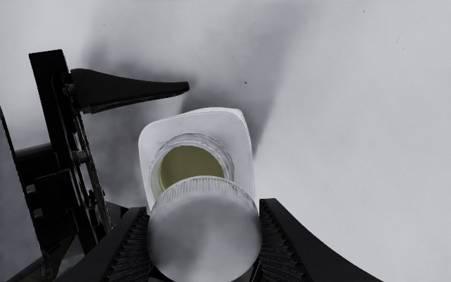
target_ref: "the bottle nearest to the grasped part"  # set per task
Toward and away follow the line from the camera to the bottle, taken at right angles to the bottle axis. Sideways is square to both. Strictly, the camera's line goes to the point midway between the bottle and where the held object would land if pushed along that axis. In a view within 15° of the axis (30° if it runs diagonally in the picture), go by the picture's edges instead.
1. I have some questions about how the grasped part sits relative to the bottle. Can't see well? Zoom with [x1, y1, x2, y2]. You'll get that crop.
[40, 22, 300, 282]
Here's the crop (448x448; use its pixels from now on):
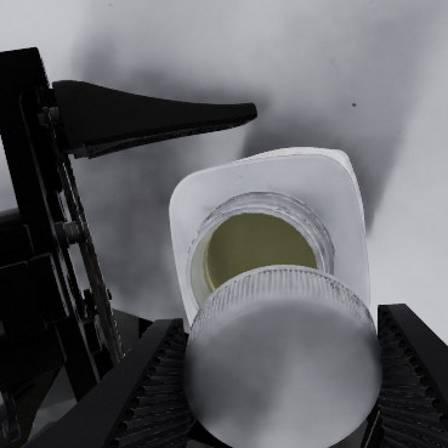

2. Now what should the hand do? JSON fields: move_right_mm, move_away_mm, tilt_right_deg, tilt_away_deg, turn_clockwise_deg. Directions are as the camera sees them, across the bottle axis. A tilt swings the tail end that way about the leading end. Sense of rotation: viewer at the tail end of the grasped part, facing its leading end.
{"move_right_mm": -13.3, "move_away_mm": -4.5, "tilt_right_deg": -13, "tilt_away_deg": -10, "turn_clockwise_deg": 0}

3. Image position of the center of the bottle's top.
[254, 276]

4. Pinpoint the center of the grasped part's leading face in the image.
[283, 348]

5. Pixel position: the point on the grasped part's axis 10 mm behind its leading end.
[284, 378]

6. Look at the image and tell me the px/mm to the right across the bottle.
4.0

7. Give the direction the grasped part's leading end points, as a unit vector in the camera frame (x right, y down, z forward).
[-0.07, -0.36, 0.93]

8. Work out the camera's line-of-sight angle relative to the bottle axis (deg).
16°

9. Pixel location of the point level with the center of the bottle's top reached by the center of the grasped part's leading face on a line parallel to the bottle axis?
[294, 315]
